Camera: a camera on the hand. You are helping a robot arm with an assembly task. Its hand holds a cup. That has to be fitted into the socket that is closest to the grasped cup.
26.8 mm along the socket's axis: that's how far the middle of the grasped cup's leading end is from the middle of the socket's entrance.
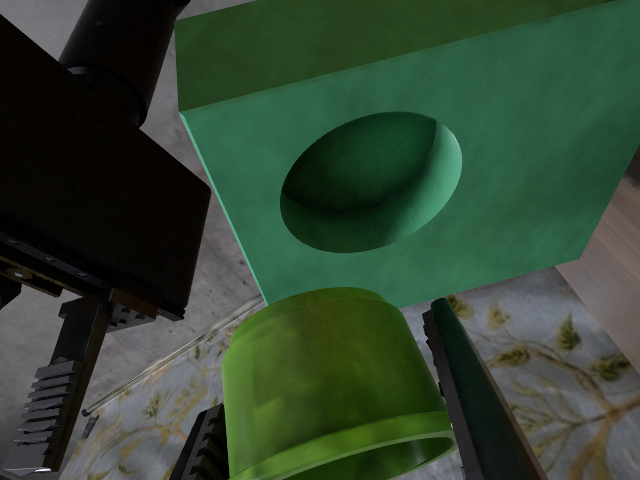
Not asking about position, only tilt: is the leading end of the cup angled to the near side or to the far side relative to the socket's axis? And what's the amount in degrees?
near side, 4.0°

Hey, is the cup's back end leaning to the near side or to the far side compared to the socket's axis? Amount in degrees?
far side, 4.0°
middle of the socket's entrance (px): x=372, y=192
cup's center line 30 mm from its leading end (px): x=348, y=469
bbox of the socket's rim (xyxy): [279, 111, 461, 253]

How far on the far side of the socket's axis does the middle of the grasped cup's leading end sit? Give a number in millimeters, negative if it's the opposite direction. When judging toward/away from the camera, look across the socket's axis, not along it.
8.7

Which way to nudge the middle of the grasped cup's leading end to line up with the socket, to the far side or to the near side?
near side

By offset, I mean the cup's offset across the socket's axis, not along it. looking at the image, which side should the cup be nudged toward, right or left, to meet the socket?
right

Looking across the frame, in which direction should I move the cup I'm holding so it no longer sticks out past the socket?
To the right.
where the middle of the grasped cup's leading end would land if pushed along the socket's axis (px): x=289, y=243
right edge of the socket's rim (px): x=462, y=162

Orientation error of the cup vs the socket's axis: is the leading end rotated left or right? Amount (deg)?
left, 0.8°
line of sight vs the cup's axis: 65.5°
